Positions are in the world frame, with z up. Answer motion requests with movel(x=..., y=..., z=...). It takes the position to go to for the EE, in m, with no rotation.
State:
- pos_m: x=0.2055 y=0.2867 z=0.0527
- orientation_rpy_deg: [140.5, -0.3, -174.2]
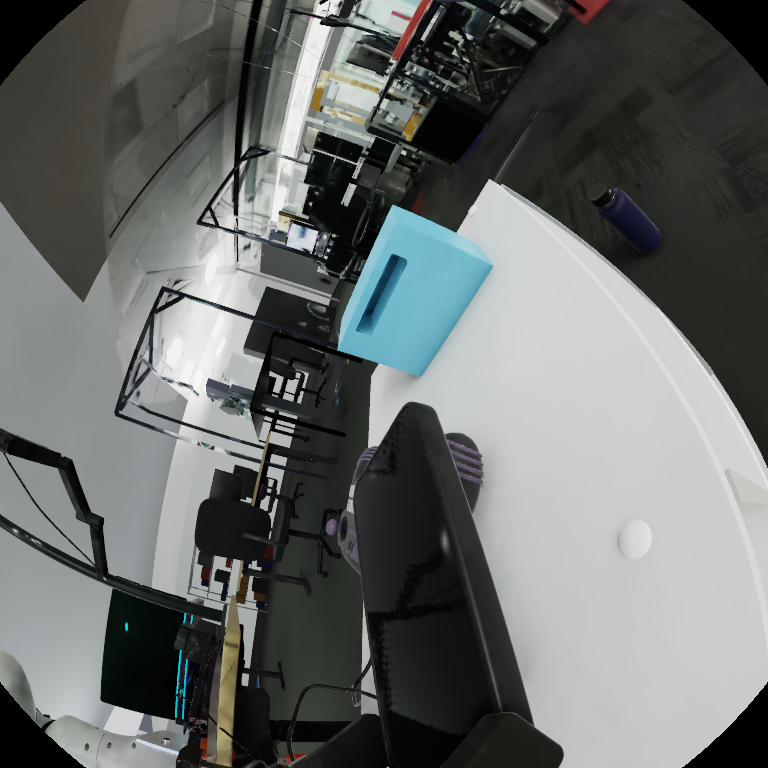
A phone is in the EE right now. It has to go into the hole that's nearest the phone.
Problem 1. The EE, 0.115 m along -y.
movel(x=0.2055, y=0.1717, z=0.0527)
